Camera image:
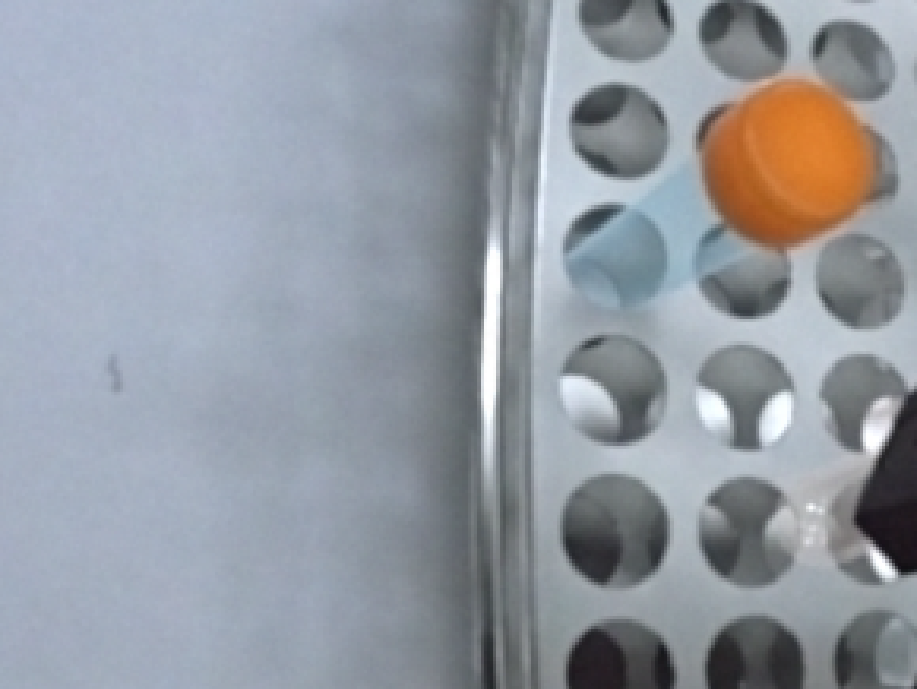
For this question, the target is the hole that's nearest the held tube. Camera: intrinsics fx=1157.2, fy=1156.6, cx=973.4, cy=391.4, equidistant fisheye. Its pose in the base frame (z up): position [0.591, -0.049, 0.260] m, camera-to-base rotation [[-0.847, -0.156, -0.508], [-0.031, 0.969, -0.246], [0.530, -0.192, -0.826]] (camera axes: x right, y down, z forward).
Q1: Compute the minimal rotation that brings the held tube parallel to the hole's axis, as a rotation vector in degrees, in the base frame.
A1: [-15, 25, 0]
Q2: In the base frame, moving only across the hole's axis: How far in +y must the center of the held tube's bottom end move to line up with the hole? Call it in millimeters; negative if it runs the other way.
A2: -0.4
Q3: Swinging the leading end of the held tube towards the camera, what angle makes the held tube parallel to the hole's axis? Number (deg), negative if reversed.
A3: -28
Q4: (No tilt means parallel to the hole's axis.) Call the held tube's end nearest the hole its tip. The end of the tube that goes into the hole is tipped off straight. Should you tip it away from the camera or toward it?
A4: away
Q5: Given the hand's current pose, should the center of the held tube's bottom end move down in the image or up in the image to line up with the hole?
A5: up
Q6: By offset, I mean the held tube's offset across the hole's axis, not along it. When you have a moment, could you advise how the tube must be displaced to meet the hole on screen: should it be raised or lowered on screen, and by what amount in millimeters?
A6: Raised, 1.4 mm
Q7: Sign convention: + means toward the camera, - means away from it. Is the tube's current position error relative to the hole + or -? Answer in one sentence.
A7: The error is -.
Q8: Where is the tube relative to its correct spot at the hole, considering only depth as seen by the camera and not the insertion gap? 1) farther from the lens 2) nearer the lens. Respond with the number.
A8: 1
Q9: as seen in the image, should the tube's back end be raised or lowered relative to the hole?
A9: it should be lowered.
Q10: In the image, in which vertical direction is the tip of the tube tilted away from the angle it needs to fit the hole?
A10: Down
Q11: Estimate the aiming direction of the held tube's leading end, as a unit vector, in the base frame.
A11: [0.41, 0.26, -0.87]
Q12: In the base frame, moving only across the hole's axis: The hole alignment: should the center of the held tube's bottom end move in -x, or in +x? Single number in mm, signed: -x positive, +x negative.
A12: -3.2
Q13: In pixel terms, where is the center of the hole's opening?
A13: (749, 533)
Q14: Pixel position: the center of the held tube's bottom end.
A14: (788, 532)
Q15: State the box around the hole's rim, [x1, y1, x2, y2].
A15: [698, 479, 798, 586]
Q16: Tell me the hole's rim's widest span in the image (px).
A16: 108
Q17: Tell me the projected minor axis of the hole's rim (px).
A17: 99
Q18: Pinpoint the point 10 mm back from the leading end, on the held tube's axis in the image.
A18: (834, 514)
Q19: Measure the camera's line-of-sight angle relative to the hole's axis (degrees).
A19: 22
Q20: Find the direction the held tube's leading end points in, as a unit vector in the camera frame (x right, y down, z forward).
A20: [-0.82, 0.35, 0.45]
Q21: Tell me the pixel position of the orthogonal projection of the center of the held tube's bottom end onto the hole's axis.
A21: (770, 528)
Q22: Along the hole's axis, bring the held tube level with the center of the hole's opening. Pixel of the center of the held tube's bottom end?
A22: (766, 537)
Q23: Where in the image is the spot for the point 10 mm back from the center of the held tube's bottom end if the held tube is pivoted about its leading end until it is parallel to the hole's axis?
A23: (813, 527)
